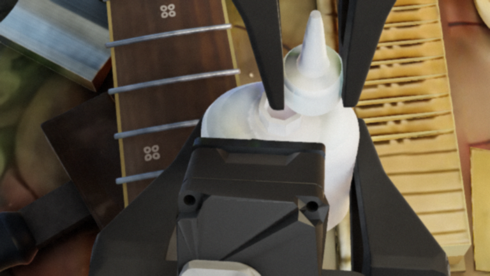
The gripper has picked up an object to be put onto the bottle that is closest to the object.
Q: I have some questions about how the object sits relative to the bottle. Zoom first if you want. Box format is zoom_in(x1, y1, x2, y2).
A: zoom_in(220, 0, 410, 190)
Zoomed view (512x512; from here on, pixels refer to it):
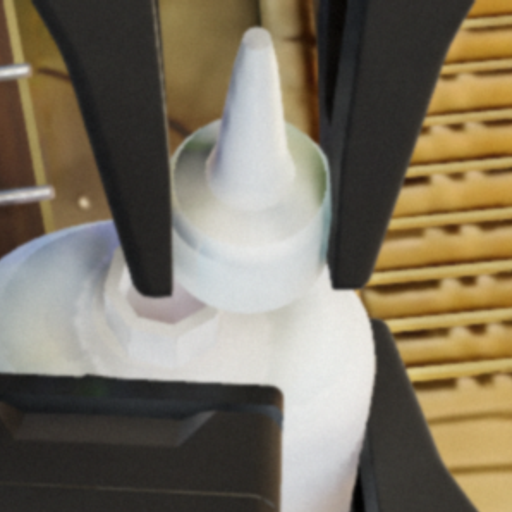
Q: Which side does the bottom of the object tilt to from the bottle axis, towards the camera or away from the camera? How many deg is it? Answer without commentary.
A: 4° towards
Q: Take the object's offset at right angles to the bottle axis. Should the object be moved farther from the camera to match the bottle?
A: No
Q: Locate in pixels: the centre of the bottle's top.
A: (165, 281)
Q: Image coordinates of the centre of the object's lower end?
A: (246, 238)
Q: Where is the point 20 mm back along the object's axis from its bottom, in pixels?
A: (252, 132)
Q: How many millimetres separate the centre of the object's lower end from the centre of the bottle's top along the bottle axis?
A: 4 mm
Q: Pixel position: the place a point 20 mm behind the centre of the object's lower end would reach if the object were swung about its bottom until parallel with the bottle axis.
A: (251, 145)
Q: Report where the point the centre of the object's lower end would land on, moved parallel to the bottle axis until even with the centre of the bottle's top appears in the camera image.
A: (245, 255)
